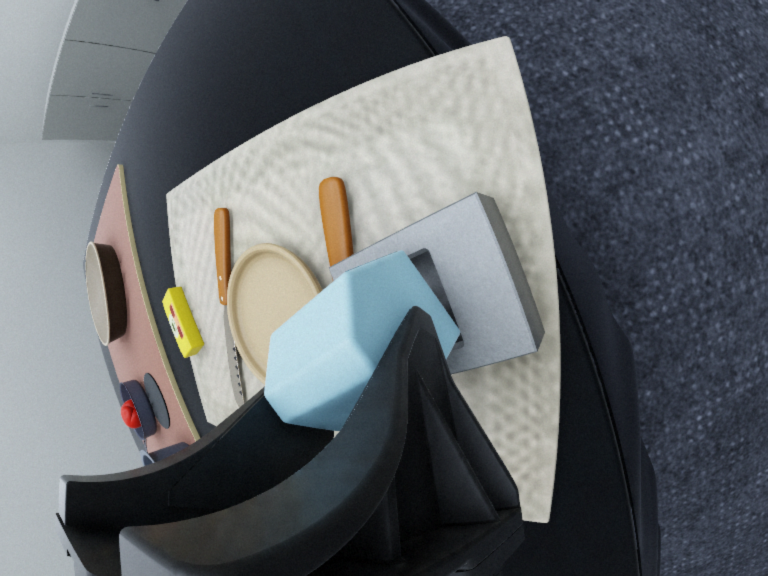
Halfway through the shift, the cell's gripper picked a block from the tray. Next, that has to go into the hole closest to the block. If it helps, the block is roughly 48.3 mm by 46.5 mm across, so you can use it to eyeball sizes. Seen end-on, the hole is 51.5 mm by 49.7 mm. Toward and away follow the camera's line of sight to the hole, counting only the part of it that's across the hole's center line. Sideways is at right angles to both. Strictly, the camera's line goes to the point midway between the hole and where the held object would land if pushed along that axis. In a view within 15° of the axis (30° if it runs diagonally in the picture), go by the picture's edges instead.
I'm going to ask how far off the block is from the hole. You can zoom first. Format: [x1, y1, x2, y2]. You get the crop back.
[230, 110, 560, 440]
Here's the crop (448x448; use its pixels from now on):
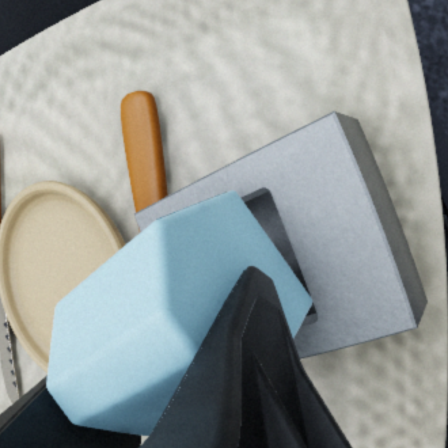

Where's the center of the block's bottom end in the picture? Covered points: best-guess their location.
(225, 278)

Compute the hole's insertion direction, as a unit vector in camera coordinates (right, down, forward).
[0.53, -0.15, 0.84]

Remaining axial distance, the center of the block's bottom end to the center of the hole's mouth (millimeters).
8 mm

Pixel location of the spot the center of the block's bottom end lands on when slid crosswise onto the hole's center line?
(226, 279)

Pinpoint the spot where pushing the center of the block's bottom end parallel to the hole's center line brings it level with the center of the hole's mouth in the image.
(236, 273)

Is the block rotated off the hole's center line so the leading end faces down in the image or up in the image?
Up

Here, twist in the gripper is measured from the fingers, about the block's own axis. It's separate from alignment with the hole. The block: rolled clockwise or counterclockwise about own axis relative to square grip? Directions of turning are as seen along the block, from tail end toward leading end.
Counterclockwise

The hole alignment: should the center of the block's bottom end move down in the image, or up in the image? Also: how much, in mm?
0 mm

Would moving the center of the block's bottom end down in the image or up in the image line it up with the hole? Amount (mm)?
0 mm

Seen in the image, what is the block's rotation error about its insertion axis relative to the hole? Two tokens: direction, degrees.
anticlockwise 12

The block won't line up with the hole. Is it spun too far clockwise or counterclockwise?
It's spun 12° too far counterclockwise.

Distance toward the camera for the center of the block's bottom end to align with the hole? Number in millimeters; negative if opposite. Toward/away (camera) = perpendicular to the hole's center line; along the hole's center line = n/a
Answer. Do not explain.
0

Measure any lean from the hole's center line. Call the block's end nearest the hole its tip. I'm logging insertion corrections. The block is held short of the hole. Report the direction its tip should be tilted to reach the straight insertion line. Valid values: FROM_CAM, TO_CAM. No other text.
TO_CAM

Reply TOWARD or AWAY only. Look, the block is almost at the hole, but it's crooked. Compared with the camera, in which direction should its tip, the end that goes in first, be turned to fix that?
TOWARD

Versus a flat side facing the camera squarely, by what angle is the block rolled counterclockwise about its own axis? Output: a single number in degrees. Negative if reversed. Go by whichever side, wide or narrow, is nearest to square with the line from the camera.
-6
